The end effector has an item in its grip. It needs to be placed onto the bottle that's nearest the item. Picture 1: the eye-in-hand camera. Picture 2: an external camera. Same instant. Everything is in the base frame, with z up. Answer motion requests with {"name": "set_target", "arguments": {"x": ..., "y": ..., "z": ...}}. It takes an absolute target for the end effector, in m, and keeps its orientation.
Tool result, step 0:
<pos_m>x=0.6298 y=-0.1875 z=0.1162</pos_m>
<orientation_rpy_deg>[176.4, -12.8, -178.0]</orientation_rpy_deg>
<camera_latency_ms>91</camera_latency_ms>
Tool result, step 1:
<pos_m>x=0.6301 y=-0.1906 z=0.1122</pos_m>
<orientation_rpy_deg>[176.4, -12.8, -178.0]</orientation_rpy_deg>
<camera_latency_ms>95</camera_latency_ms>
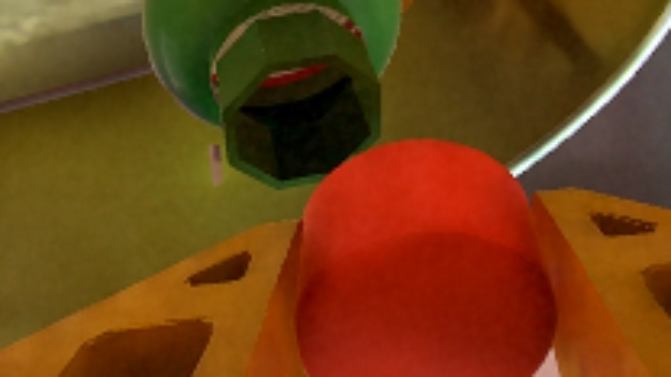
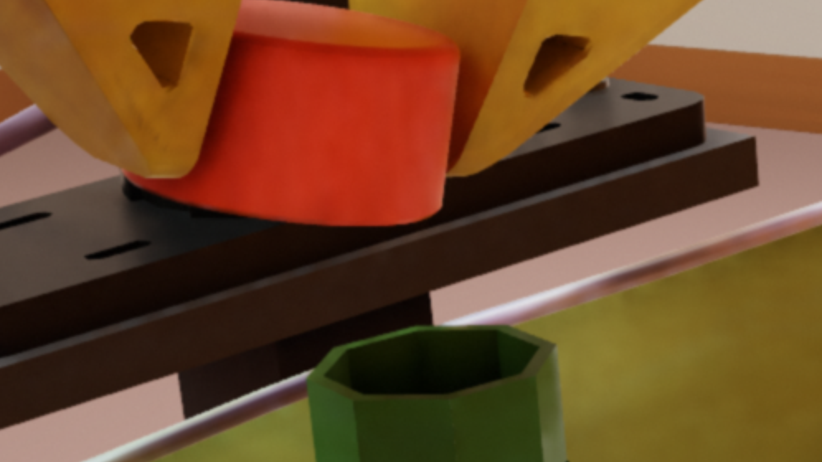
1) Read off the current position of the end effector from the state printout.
x=0.6301 y=-0.1906 z=0.1122
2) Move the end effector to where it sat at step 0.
{"name": "set_target", "arguments": {"x": 0.6298, "y": -0.1875, "z": 0.1162}}
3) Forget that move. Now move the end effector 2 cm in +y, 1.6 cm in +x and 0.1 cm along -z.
{"name": "set_target", "arguments": {"x": 0.6461, "y": -0.1706, "z": 0.1112}}
